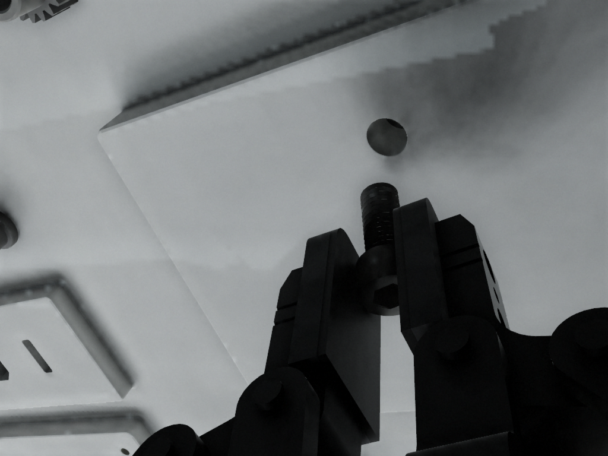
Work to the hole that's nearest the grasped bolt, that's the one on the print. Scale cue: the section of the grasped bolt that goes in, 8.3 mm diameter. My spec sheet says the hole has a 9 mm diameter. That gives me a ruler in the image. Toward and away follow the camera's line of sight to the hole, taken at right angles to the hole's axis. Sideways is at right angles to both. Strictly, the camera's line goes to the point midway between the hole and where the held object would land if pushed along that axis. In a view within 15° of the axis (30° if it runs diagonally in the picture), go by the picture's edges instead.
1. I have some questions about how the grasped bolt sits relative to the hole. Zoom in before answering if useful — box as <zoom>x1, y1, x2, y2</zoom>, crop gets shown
<zoom>220, 90, 480, 350</zoom>
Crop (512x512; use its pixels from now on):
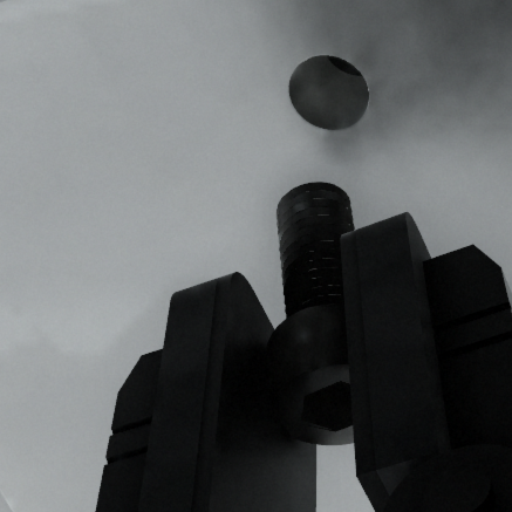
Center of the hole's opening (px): [328, 93]
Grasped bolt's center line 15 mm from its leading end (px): [325, 306]
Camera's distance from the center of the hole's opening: 15.9 cm
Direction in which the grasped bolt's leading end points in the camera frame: [-0.01, -0.72, 0.69]
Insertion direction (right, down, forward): [0.35, -0.55, 0.76]
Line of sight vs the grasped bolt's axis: 44°
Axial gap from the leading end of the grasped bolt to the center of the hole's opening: 8 mm
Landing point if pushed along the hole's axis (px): [331, 172]
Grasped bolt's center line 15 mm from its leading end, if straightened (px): [273, 282]

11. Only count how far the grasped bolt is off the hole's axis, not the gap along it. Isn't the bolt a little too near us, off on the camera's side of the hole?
No

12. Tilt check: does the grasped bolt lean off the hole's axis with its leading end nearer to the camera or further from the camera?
Nearer

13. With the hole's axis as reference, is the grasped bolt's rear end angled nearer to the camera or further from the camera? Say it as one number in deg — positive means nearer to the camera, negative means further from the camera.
-2

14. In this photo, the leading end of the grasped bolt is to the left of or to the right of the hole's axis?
Right

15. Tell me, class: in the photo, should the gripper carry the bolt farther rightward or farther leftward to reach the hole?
It should carry it farther leftward.

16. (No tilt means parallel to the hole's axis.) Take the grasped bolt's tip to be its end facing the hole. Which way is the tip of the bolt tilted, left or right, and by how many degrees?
Left, 23 degrees

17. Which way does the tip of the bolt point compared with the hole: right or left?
Left
